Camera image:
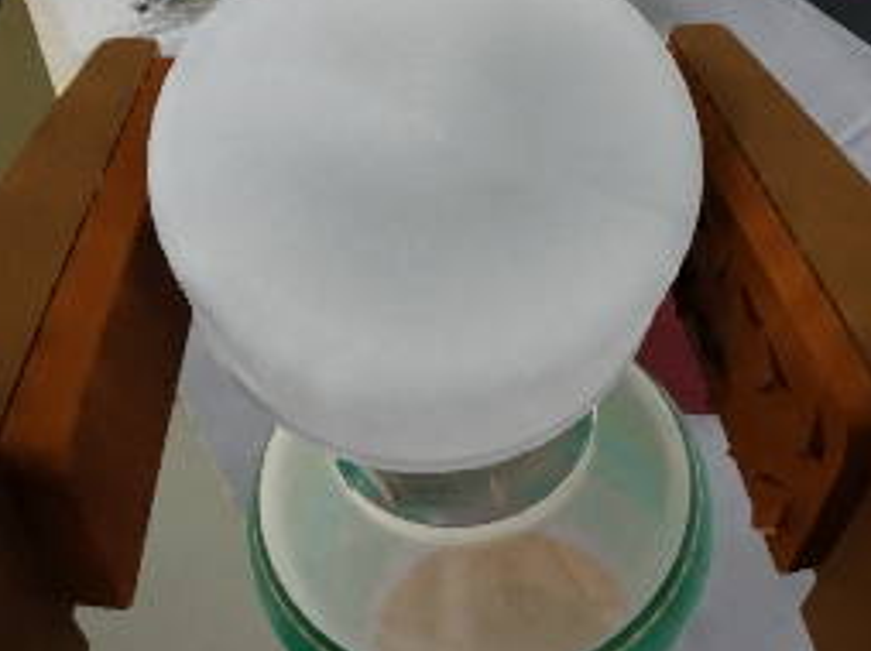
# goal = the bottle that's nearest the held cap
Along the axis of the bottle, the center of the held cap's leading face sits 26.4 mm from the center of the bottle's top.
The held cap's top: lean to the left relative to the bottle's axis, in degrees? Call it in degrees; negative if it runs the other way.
-4
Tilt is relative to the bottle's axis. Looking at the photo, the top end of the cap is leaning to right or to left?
right
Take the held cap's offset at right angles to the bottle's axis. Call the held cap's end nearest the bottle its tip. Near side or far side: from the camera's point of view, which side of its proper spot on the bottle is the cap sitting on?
Near side
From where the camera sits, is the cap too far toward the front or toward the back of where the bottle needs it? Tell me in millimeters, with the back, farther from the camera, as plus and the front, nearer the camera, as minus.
-4.4 mm
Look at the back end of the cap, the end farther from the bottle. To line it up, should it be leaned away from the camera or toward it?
Away
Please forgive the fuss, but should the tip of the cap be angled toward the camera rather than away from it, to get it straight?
Yes
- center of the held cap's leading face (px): [423, 245]
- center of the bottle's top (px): [448, 364]
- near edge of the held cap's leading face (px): [460, 472]
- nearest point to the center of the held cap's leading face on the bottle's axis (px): [419, 193]
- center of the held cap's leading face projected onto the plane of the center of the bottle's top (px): [453, 407]
